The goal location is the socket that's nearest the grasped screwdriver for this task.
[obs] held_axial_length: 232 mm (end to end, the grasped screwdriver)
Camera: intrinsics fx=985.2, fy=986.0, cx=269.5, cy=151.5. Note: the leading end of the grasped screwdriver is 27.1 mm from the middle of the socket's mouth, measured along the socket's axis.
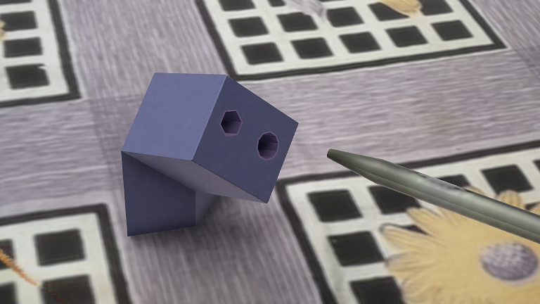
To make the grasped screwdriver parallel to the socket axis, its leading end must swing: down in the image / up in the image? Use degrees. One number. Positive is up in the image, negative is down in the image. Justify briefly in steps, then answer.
Leading end at (329,153)
30 mm back along its center line: (434,192)
If it were straight, that would be at (417,162)
The difference has a component of 28.2 px down in the image
At about 4.15 px/mm, that's 28.2 / 4.15 = 6.8 mm
Its back end leans asin(6.8 / 30) = 13° that way, so its leading end points up in the image
=> -13
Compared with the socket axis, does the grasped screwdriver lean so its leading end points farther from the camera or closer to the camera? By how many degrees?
Closer, 21°
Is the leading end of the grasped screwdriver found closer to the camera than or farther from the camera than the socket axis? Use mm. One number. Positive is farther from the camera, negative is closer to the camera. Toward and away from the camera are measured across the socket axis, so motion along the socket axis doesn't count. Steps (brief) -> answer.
Leading end at (329,153), socket at (267,145)
Gap along the axis ≈ 27.1 mm
Pushed straight in, it lands at (261,145)
Its miss has a component of 6.7 px closer to the camera
Scale that way ≈ 2.7 px/mm
Offset = 6.7 / 2.7 = 2.5 mm
=> -2.5
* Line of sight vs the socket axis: 41°
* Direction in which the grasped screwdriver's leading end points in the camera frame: [-0.83, -0.32, 0.45]
